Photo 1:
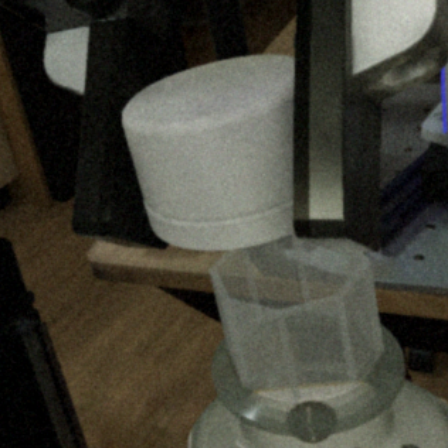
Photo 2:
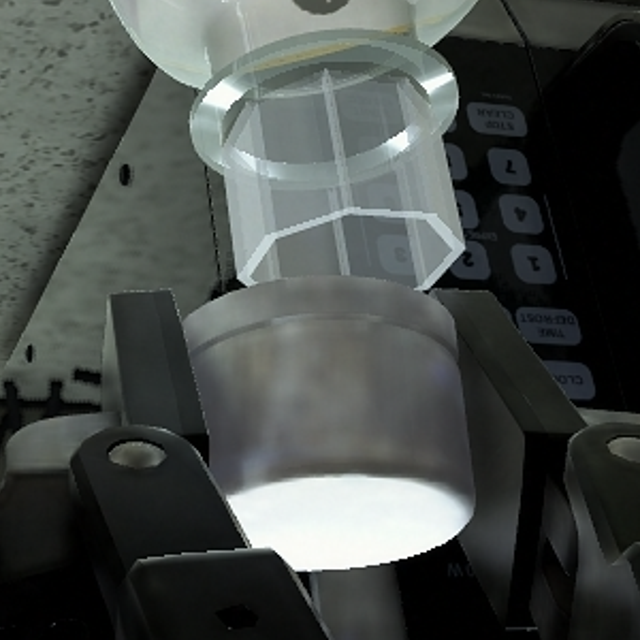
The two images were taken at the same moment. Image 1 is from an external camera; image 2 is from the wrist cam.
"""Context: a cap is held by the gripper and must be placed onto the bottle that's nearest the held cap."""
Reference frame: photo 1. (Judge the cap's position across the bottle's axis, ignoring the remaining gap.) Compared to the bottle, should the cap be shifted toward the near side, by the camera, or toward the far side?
Toward the near side, 5 mm.

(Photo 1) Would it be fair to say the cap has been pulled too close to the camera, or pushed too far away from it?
pushed

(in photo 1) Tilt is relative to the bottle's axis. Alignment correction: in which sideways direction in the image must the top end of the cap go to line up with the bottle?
Right

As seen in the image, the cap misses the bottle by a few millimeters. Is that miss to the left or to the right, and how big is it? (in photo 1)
To the left, 5 mm

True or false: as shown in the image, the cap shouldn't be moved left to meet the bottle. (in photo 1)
True
